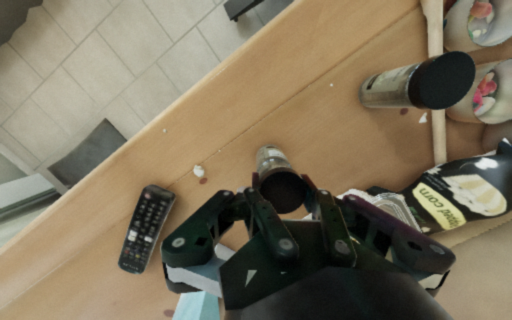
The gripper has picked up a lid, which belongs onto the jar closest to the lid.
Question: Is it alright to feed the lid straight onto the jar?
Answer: Not yet. Shift the lid 2.4 mm left and 5.8 mm towards the camera. Then guide it straight on.
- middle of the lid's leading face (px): [280, 188]
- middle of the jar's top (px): [276, 182]
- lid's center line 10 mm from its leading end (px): [282, 193]
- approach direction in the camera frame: [-0.01, -0.30, 0.95]
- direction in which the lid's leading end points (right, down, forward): [-0.01, -0.31, 0.95]
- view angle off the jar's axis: 26°
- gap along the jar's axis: 3.2 mm
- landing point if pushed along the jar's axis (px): [280, 186]
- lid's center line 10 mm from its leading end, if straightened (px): [282, 193]
